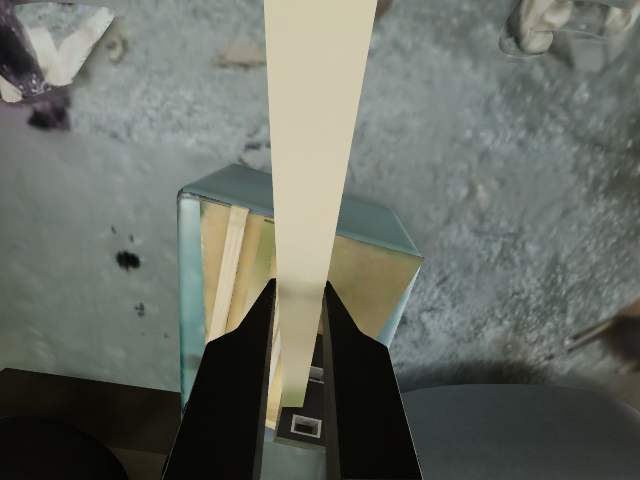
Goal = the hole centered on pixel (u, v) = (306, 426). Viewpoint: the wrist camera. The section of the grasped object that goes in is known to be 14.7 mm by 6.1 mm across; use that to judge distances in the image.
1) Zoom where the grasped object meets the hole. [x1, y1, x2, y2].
[230, 380, 330, 480]
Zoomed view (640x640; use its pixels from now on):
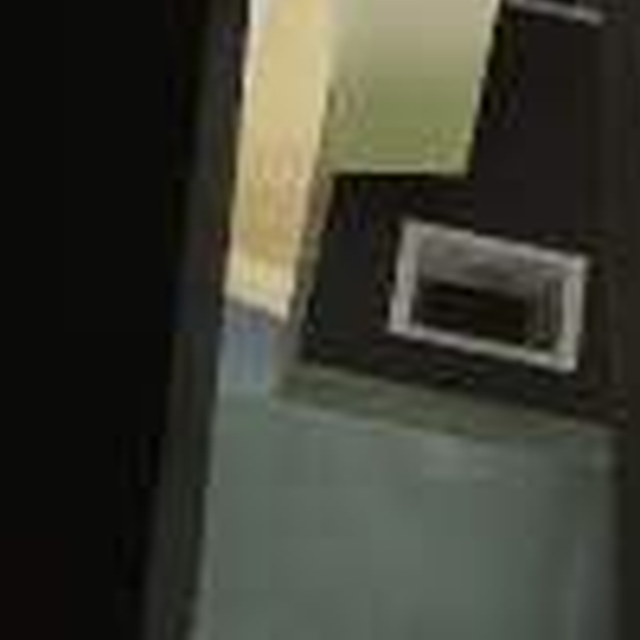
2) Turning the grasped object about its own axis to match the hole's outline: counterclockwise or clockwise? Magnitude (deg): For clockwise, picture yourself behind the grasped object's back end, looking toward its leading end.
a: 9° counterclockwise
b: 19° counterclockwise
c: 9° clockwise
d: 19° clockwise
c
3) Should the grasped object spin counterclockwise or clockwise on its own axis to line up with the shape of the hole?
clockwise
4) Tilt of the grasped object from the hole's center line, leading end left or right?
right
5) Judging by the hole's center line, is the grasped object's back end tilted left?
yes
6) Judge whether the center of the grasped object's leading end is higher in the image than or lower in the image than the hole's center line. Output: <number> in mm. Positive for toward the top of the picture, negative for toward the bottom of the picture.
13
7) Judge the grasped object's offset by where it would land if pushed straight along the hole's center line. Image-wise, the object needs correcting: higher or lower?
Lower
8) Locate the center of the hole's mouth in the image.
(489,294)
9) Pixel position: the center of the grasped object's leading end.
(400,144)
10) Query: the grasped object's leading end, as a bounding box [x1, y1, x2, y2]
[332, 113, 466, 174]
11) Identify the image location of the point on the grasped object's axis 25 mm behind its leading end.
(404,88)
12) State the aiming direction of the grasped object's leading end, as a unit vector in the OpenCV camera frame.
[-0.09, 0.63, 0.77]
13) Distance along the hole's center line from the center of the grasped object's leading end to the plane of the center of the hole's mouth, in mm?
Hard to tell when looking along the axis: roughly 0 to 23 mm. A side view would help.
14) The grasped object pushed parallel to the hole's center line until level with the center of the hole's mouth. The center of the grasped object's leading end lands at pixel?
(387,165)
